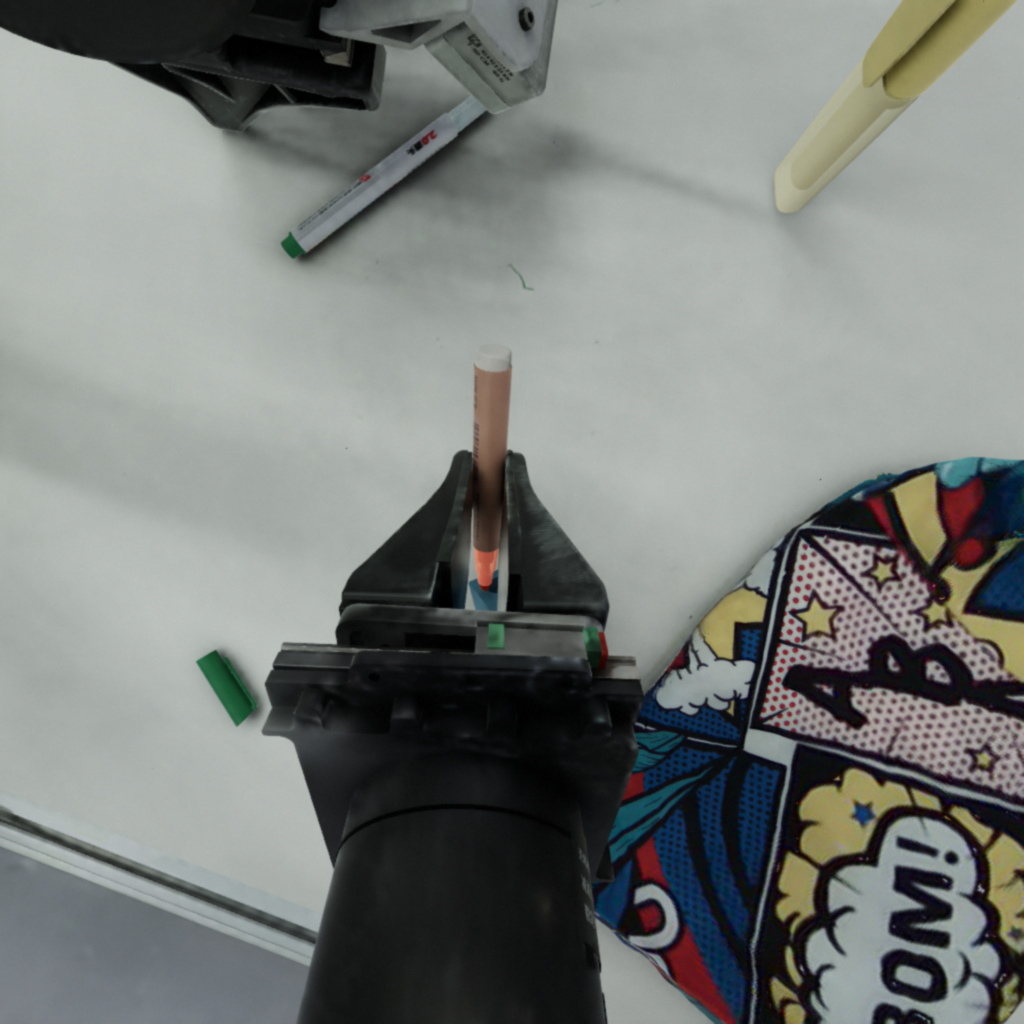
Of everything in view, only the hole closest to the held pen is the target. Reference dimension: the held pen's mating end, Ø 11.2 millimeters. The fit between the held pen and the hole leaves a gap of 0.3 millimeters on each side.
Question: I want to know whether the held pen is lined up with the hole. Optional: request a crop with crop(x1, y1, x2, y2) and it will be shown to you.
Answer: crop(420, 500, 550, 630)
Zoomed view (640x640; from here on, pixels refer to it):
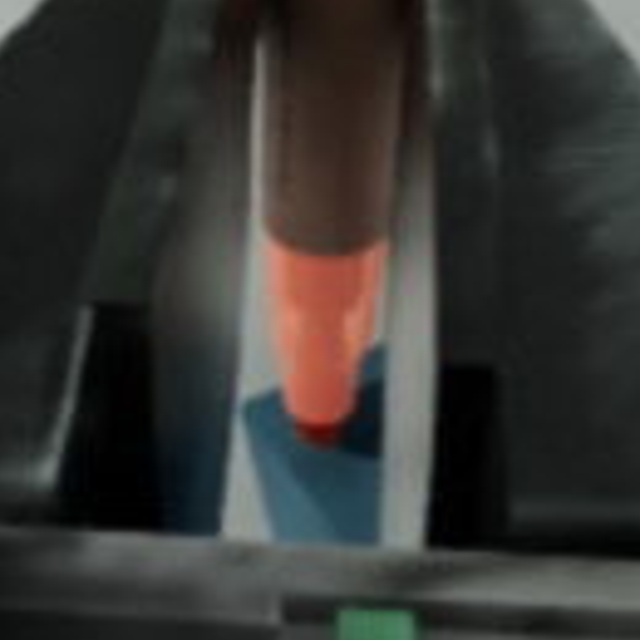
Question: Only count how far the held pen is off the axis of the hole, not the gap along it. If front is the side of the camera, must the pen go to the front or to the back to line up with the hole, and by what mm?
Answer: To the back, 3 mm.
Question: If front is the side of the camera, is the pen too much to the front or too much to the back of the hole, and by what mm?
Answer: Too much to the front, 3 mm.
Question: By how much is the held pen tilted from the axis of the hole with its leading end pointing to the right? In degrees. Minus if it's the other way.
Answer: -11.4
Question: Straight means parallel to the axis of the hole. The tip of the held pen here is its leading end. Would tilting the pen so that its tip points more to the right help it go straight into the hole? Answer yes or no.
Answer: yes
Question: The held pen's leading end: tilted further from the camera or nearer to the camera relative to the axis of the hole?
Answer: further
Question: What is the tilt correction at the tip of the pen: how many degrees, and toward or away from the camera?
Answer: 10.6° toward the camera
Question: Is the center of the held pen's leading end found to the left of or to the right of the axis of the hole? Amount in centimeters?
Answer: left, 0.7 cm
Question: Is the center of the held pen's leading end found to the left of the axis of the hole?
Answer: yes
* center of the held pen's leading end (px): (319, 445)
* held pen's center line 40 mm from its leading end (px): (333, 84)
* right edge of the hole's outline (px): (456, 399)
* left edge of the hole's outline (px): (326, 431)
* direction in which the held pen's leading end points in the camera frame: [-0.06, 0.80, 0.60]
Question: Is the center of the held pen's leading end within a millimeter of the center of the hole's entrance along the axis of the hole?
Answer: yes
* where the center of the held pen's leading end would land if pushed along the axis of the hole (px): (320, 451)
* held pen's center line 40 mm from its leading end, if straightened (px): (222, 49)
